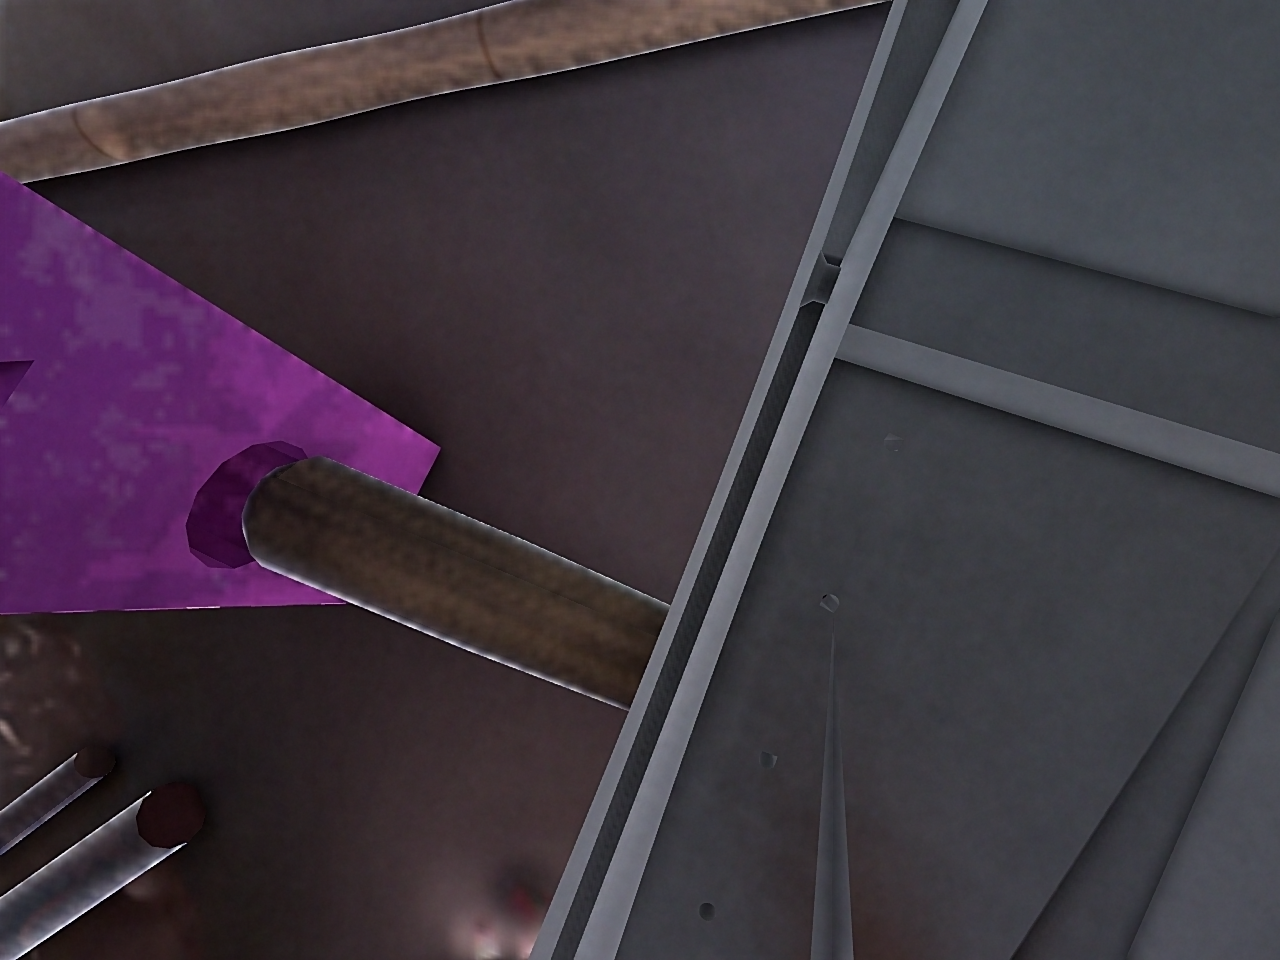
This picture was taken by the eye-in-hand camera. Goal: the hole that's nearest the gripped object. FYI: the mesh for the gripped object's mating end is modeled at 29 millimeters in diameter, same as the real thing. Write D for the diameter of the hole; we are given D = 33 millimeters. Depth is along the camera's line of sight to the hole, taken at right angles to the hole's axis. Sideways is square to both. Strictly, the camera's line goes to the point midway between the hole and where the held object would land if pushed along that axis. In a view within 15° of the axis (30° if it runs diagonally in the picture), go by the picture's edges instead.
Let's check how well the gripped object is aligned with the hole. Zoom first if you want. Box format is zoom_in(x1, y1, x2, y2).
zoom_in(130, 260, 710, 840)
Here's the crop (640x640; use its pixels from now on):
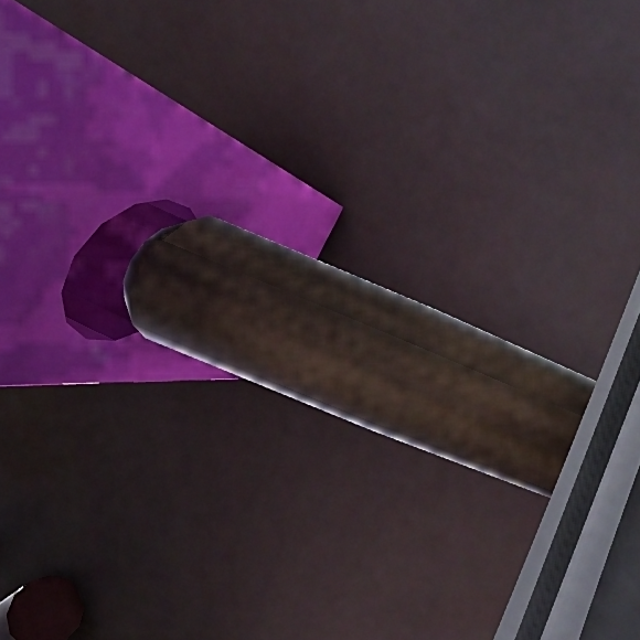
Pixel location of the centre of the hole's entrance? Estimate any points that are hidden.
(140, 270)
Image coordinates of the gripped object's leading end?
(162, 267)
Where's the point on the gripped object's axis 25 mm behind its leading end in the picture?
(266, 309)
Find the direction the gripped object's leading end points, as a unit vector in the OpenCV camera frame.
[-0.93, -0.37, 0.05]
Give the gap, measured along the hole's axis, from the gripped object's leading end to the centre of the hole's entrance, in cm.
0.27
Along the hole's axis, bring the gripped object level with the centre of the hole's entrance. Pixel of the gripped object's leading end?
(152, 262)
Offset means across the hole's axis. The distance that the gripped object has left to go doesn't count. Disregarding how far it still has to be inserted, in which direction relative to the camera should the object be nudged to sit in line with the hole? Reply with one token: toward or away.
toward
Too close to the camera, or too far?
Too far.
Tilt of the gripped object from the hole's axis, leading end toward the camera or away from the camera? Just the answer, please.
toward
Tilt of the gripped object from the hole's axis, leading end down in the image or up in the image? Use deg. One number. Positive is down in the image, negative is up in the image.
2
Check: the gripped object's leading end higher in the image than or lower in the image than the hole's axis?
higher
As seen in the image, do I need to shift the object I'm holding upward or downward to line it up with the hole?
downward
